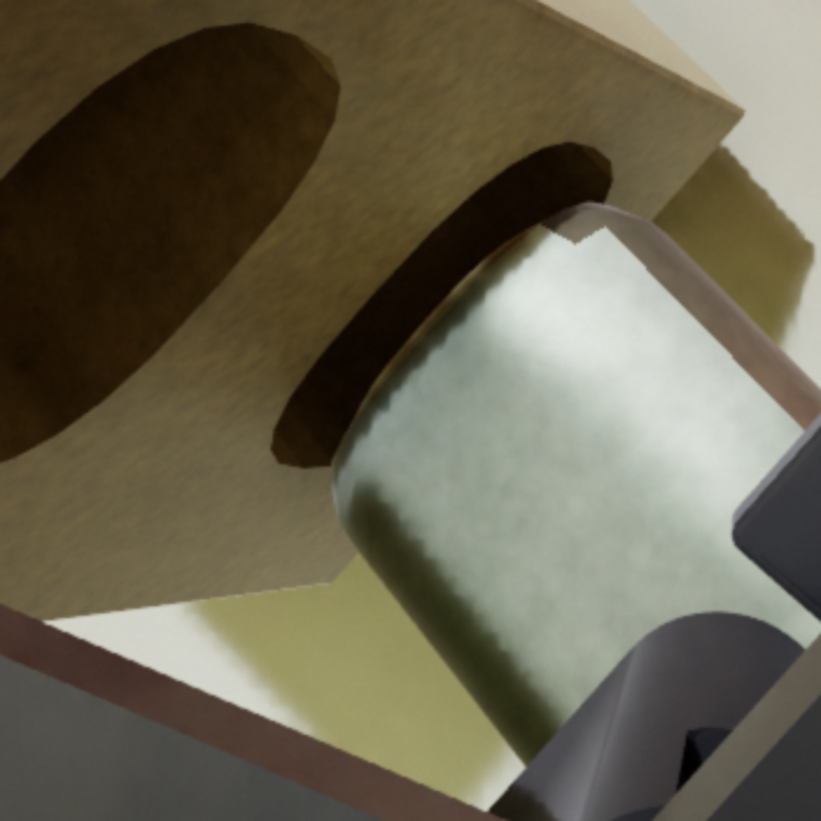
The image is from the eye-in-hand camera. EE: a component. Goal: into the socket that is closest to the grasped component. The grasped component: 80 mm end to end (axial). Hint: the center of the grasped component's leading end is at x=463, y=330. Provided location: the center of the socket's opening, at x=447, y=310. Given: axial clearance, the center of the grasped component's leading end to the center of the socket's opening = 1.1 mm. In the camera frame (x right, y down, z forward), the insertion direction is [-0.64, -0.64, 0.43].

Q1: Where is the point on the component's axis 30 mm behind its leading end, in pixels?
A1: x=645, y=537

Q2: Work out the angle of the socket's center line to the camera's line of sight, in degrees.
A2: 66°

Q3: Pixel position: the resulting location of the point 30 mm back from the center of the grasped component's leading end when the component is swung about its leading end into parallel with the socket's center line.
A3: x=643, y=539

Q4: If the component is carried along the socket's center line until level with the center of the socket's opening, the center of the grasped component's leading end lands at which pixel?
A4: x=456, y=323

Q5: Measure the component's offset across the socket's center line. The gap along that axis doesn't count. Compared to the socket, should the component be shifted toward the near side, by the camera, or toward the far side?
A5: Toward the near side, 4.3 mm.

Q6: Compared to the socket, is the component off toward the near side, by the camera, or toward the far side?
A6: Toward the far side, 4.3 mm.
